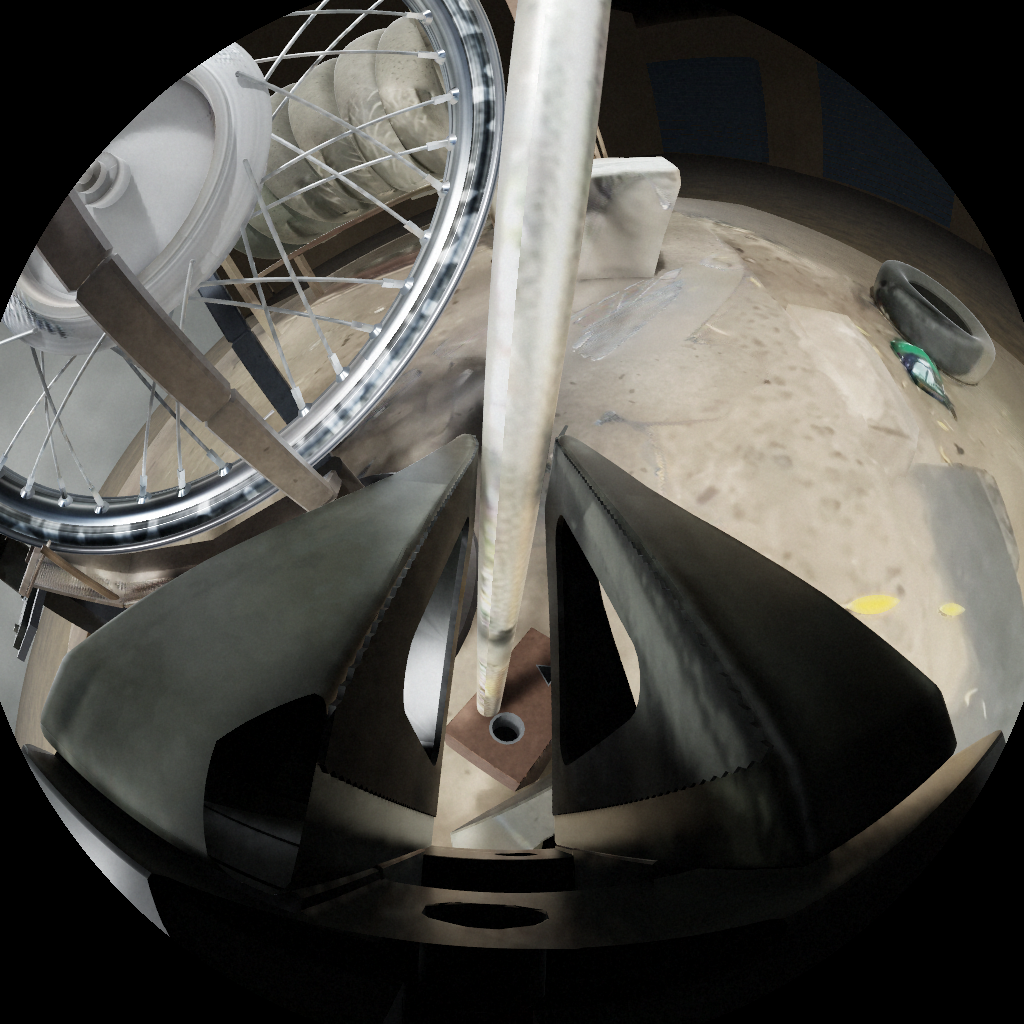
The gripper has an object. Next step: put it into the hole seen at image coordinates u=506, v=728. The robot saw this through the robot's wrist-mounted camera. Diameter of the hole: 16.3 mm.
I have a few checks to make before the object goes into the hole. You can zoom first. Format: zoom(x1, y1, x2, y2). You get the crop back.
zoom(440, 660, 560, 780)
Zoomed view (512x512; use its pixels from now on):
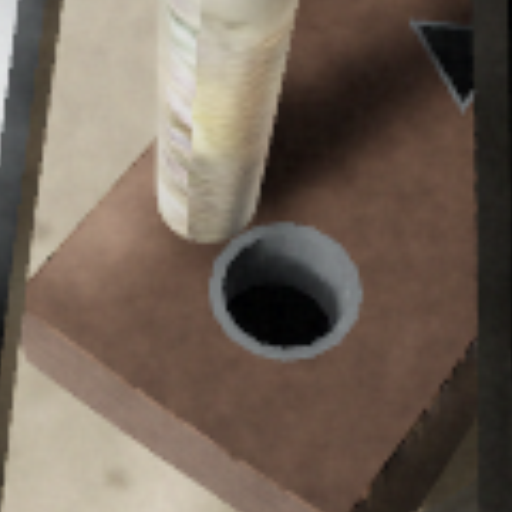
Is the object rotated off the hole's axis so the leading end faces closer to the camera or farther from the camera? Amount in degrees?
farther, 5°
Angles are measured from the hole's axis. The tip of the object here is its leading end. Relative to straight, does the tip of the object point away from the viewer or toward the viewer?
away
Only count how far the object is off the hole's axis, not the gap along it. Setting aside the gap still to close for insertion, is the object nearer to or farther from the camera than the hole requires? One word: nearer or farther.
farther
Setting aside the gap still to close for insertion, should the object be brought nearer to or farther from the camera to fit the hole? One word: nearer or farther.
nearer
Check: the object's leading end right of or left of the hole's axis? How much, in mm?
left, 12.2 mm
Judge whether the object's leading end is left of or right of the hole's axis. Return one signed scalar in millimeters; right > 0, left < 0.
-12.2
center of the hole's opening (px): (285, 290)
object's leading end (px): (207, 196)
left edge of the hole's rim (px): (222, 280)
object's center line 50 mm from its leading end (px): (222, 71)
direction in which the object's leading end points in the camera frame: [-0.09, 0.71, 0.70]
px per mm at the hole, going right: 7.7
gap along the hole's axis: 0.6 mm
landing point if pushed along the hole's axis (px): (207, 198)
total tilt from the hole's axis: 5°
